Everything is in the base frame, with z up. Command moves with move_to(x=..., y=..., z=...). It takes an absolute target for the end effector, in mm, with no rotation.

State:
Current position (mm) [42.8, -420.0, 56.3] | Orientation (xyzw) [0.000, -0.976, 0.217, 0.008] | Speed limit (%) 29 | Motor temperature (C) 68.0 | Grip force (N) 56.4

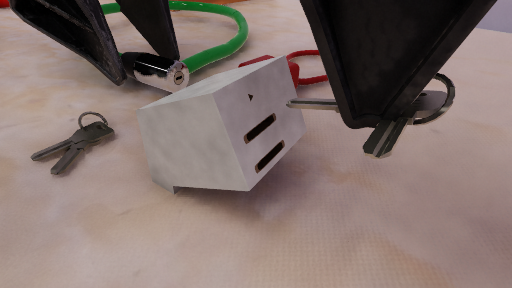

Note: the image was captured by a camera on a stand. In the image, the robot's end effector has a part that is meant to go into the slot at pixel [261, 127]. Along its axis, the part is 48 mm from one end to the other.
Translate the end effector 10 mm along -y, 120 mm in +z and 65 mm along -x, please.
move_to(x=-22.2, y=-430.0, z=176.3)
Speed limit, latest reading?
29%
